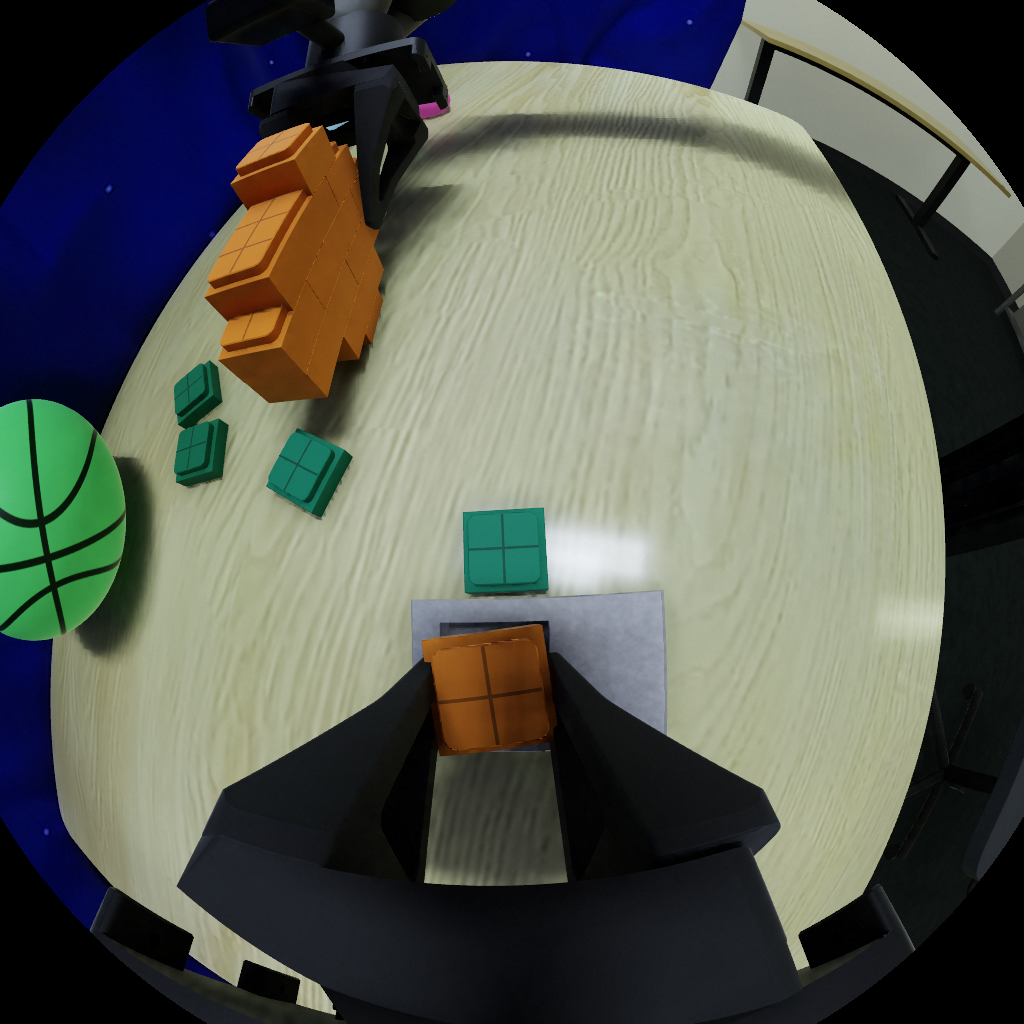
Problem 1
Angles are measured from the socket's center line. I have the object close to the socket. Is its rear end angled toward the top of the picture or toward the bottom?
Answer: Top
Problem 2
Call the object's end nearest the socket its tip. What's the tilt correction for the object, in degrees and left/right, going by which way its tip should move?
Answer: 6° right
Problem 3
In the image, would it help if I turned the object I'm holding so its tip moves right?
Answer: Yes
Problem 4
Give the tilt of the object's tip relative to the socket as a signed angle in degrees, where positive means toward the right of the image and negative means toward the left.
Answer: -6°
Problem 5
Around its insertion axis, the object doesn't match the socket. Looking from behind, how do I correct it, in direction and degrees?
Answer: Clockwise by 7°
